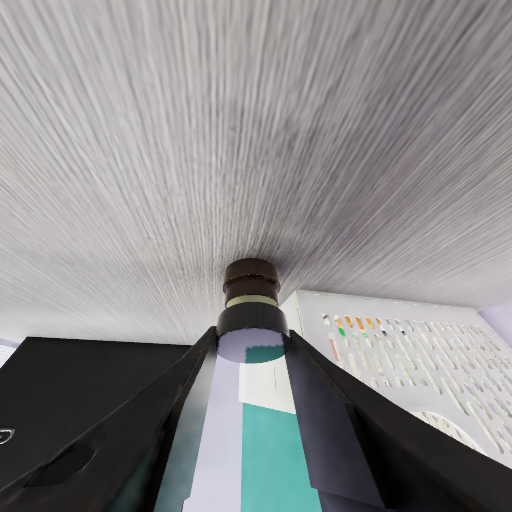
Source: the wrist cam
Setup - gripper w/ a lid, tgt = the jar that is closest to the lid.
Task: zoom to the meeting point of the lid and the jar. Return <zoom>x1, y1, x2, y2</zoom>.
<zoom>190, 250, 310, 370</zoom>
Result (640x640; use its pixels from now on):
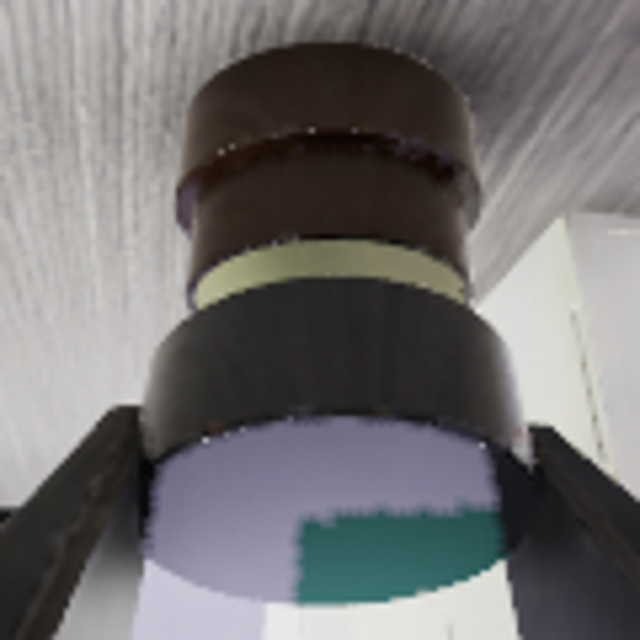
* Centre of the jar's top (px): (330, 302)
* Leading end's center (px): (332, 389)
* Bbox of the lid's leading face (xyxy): [148, 273, 514, 478]
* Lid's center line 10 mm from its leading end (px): (333, 471)
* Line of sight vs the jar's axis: 67°
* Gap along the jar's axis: 13 mm
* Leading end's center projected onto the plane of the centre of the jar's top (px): (331, 286)
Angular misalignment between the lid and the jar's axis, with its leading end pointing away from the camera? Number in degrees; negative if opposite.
13
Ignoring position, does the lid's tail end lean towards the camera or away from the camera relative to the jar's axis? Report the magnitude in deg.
13° towards
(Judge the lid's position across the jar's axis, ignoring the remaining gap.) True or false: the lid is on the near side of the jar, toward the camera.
True
